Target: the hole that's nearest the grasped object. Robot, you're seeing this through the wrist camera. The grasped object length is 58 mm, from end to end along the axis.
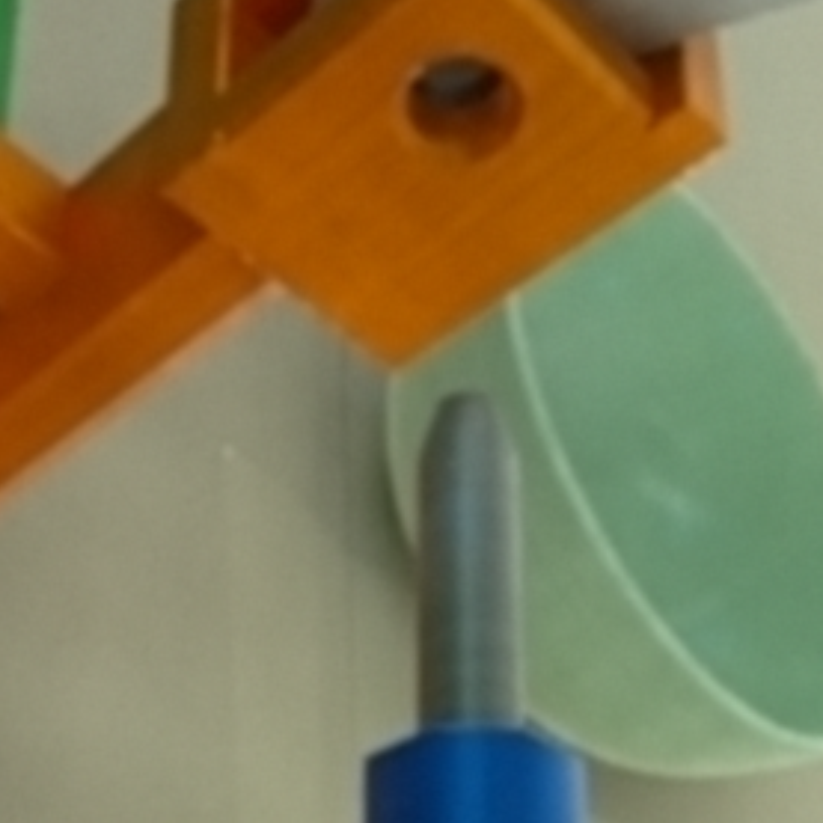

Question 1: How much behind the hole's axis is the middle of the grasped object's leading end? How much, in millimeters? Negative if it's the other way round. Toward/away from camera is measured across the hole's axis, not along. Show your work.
Leading end at [465, 406], hole at [458, 109]
Gap along the axis ≈ 18.8 mm
Pushed straight in, it lands at [461, 178]
Its miss has a component of 69.2 px away from the viewer
Scale that way ≈ 12.95 px/mm
Offset = 69.2 / 12.95 = 5.3 mm
Answer: 5.3
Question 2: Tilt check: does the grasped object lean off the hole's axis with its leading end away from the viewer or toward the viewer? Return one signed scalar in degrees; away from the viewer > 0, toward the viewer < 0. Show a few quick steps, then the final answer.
If it were straight, the grasped object would be seen about 48° from end-on
It's seen about 54° from end-on
Its rear end leans 54 - 48 = 6° away from the viewer, so its leading end points toward the viewer
Answer: -6
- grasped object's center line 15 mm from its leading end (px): [468, 625]
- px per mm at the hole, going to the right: 16.3
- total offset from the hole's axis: 5.3 mm
